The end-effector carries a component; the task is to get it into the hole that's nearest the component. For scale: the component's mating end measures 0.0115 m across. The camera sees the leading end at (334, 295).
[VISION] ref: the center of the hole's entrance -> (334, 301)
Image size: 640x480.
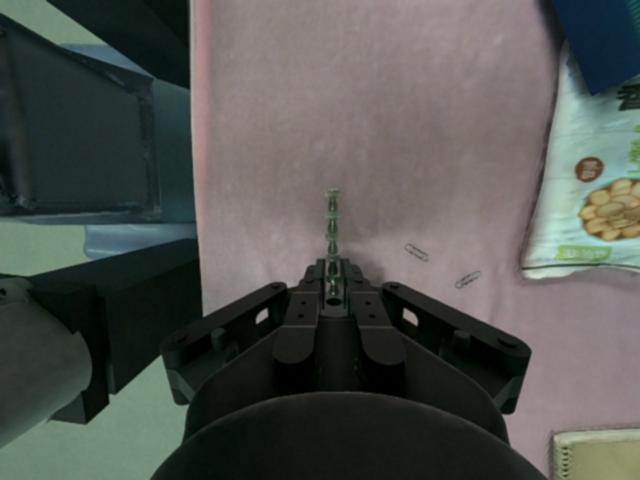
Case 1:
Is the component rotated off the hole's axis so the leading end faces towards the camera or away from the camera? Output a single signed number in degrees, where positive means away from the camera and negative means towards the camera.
-7

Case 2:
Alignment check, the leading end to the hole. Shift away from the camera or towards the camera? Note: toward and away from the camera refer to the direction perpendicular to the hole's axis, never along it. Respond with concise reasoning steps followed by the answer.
Leading end at (334, 295), hole at (334, 301)
Gap along the axis ≈ 7.0 mm
Pushed straight in, it lands at (334, 304)
Its miss has a component of 2.3 px towards the camera
Scale that way ≈ 0.61 px/mm
Offset = 2.3 / 0.61 = 3.8 mm
Answer: away
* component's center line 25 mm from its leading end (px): (333, 263)
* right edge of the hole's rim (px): (342, 301)
